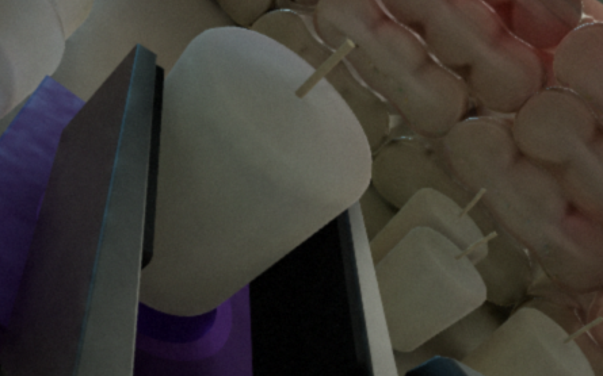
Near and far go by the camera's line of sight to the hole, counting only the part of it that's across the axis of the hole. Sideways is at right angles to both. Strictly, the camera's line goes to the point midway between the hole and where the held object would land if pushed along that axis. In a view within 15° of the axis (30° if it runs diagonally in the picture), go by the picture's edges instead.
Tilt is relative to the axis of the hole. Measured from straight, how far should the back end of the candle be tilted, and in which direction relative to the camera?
7.9°, away from the camera
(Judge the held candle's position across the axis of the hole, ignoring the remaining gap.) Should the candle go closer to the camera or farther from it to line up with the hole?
Closer
